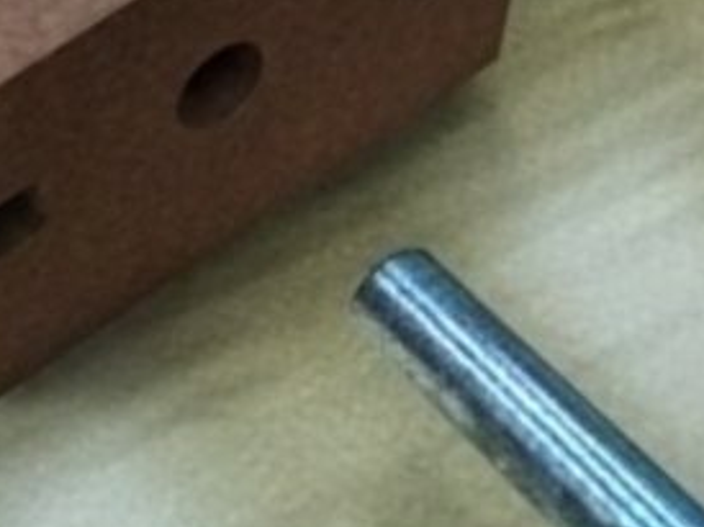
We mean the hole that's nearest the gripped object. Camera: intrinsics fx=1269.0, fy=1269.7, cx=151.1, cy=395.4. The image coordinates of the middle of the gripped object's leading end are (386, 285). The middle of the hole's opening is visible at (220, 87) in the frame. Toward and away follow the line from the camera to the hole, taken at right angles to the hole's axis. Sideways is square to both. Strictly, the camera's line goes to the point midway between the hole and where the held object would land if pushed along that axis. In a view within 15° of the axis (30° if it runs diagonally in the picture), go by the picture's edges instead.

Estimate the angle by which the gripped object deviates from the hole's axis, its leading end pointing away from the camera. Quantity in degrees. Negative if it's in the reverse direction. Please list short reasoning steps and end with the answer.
If it were straight, the gripped object would be seen about 70° from end-on
It's seen about 66° from end-on
Its tail end leans 70 - 66 = 4° towards the camera, so its leading end points away from the camera
Answer: 4
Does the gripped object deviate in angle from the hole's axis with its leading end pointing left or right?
left
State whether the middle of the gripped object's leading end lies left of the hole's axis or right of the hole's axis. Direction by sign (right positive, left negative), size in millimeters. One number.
-1.5
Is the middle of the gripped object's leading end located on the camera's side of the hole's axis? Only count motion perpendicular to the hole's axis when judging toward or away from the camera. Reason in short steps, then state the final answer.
Leading end at (386, 285), hole at (220, 87)
Gap along the axis ≈ 28.2 mm
Pushed straight in, it lands at (219, 106)
Its miss has a component of 13.1 px away from the camera
Scale that way ≈ 4.83 px/mm
Offset = 13.1 / 4.83 = 2.7 mm
Answer: no
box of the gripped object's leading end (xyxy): [346, 244, 425, 324]
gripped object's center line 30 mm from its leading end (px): (607, 499)
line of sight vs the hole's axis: 59°
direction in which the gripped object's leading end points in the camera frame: [-0.57, -0.68, 0.47]
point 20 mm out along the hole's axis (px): (338, 211)
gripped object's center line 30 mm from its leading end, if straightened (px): (599, 512)
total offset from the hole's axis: 3.1 mm
